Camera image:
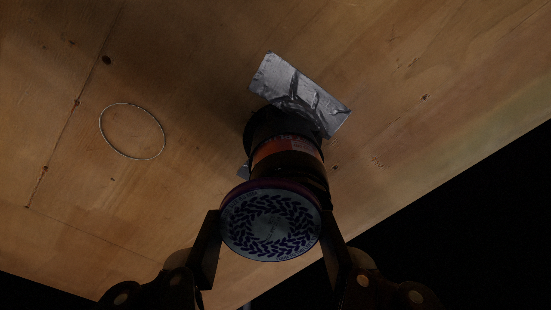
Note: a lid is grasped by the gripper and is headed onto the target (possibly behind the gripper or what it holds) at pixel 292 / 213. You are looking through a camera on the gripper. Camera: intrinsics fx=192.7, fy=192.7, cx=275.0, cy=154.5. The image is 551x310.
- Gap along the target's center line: 14 mm
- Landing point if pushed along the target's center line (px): (270, 204)
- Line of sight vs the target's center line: 46 degrees
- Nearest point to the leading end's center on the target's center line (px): (295, 229)
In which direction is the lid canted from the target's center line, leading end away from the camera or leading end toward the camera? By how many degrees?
1 degree away
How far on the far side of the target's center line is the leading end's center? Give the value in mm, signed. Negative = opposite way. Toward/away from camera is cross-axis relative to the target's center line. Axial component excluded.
-11
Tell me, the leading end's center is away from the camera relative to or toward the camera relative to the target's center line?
Toward
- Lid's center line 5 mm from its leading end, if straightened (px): (270, 225)
